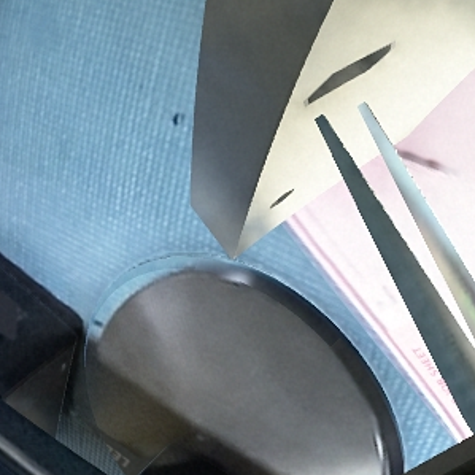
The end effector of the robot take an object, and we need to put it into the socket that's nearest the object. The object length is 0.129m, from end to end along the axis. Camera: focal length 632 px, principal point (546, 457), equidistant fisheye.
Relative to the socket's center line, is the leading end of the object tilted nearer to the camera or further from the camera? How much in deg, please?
15° further
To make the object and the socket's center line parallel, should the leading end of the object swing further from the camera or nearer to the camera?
Nearer
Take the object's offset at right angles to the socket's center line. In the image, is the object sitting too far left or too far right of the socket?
Left
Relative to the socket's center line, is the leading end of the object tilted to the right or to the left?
Right
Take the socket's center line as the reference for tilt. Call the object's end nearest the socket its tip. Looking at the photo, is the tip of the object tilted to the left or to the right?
To the right.
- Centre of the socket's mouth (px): (349, 72)
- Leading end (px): (340, 109)
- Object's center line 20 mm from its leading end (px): (398, 211)
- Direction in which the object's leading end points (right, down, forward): [-0.49, -0.85, -0.17]
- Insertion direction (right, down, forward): [-0.55, -0.73, -0.41]
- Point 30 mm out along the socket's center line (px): (458, 219)
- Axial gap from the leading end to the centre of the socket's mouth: 4.2 mm
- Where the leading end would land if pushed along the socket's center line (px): (325, 90)
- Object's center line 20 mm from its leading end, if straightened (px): (413, 207)
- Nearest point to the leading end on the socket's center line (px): (364, 92)
